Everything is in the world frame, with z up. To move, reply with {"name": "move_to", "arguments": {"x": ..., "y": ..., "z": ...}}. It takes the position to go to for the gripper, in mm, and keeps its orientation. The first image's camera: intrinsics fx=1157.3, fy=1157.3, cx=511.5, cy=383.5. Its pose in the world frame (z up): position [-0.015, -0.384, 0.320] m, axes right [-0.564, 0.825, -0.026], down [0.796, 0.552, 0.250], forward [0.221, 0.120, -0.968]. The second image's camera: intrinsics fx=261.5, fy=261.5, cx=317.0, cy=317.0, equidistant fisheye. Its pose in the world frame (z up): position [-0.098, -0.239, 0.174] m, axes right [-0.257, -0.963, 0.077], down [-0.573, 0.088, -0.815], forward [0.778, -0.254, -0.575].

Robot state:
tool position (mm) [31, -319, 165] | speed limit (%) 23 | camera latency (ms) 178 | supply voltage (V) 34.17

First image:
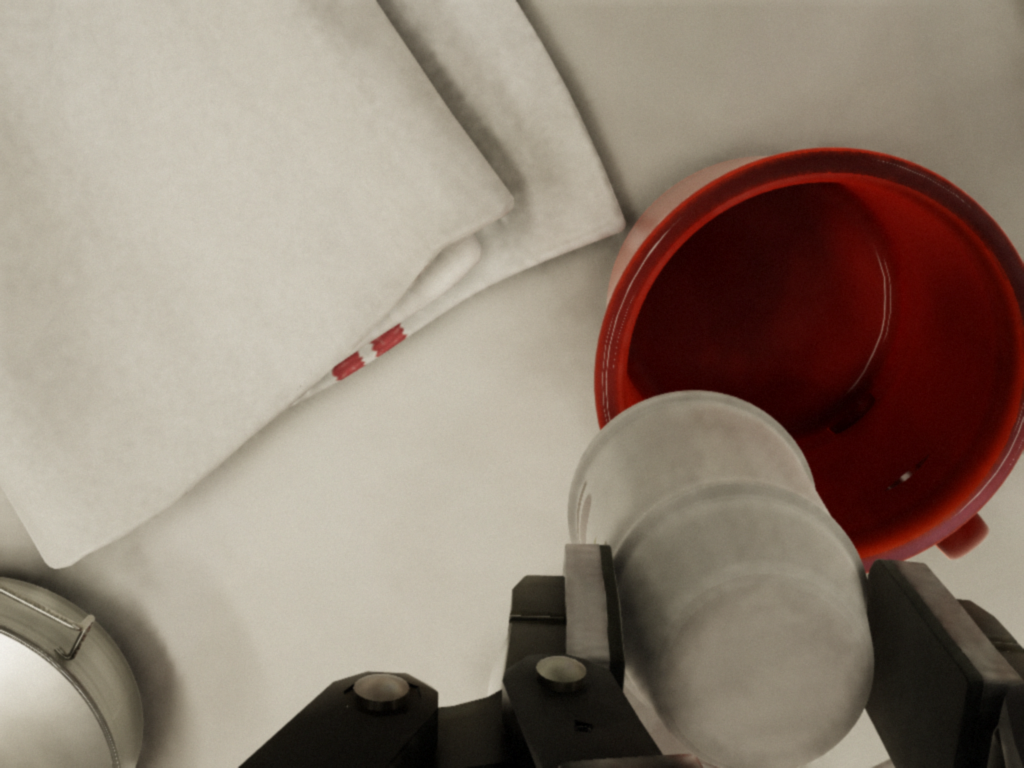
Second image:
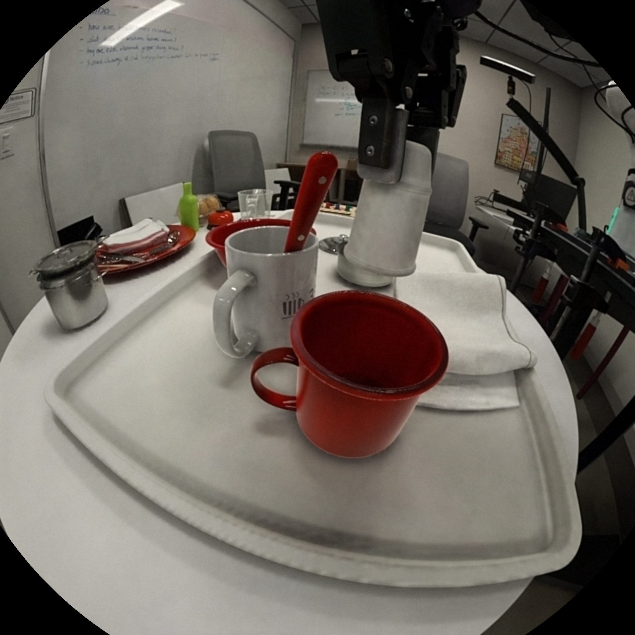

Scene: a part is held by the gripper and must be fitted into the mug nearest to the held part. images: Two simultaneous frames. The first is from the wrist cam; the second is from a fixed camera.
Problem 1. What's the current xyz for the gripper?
[31, -319, 165]

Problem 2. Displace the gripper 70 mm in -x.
{"name": "move_to", "arguments": {"x": -39, "y": -319, "z": 165}}

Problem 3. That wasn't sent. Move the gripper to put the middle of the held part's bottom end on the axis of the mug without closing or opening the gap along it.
{"name": "move_to", "arguments": {"x": 0, "y": -306, "z": 165}}
